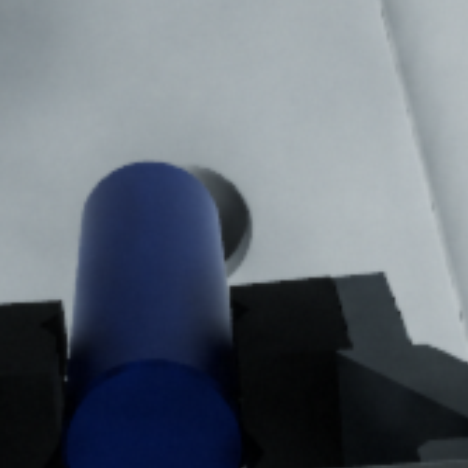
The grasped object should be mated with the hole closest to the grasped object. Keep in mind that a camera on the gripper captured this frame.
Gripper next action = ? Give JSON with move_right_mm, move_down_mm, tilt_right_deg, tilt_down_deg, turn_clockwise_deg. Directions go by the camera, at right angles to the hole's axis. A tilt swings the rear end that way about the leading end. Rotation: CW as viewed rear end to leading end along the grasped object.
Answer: {"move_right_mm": 4.8, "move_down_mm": 8.0, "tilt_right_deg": -1, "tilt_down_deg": -8, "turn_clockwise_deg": 0}
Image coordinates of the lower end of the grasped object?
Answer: [150, 224]
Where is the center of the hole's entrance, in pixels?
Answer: [186, 229]
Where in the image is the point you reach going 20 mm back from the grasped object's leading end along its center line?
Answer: [151, 299]
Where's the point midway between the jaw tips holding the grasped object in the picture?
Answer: [152, 354]
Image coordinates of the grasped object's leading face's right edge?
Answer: [219, 225]
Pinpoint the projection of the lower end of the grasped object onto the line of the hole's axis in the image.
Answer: [191, 291]
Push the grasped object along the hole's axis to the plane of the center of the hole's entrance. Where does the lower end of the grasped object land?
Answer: [151, 170]
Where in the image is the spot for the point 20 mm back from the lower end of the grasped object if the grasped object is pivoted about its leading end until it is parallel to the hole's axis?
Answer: [148, 275]
